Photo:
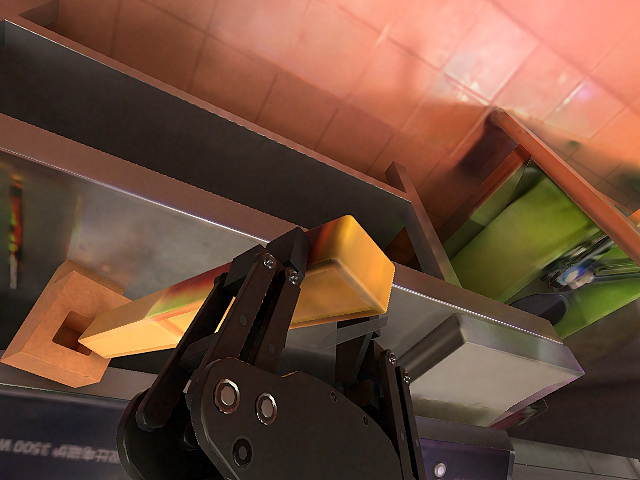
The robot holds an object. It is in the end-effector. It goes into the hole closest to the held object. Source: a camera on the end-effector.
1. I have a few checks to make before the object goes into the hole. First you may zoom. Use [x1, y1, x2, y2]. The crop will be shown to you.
[30, 270, 200, 440]
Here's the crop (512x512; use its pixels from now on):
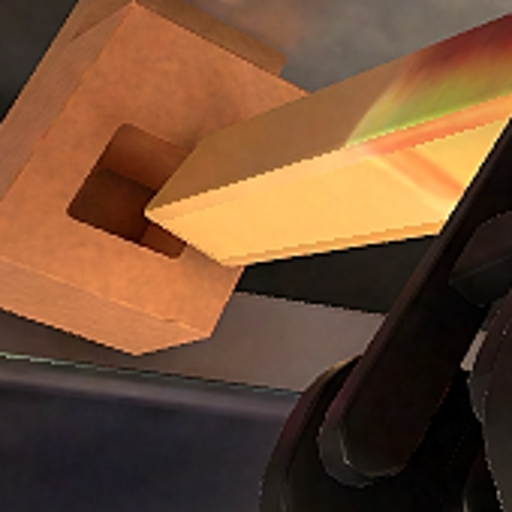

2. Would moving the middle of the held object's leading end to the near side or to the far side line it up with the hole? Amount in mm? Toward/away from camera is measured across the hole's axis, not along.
11 mm to the near side

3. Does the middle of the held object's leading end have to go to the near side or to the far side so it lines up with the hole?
Near side

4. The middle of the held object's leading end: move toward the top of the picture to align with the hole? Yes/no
Yes

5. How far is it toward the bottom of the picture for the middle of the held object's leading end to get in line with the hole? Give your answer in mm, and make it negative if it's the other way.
-8

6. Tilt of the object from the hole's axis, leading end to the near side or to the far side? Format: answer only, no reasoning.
Far side

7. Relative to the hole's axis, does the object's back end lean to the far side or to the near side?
Near side

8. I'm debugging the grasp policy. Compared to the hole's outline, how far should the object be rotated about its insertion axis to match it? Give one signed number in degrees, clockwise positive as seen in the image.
-9°

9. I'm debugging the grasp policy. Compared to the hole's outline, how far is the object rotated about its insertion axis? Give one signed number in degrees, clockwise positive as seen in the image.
9°

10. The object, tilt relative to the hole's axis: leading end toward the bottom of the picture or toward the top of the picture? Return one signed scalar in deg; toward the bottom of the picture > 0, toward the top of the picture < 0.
-2

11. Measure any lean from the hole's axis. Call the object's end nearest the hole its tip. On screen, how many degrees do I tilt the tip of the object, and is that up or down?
2°, down
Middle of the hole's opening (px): [150, 190]
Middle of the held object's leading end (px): [216, 201]
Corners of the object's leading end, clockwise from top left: [205, 134], [286, 189], [227, 269], [139, 214]
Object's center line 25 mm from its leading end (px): [259, 189]
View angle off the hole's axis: 22°
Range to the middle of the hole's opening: 32.7 cm
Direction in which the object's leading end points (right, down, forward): [-0.75, 0.27, 0.60]
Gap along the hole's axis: 4 mm
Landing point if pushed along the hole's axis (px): [209, 204]
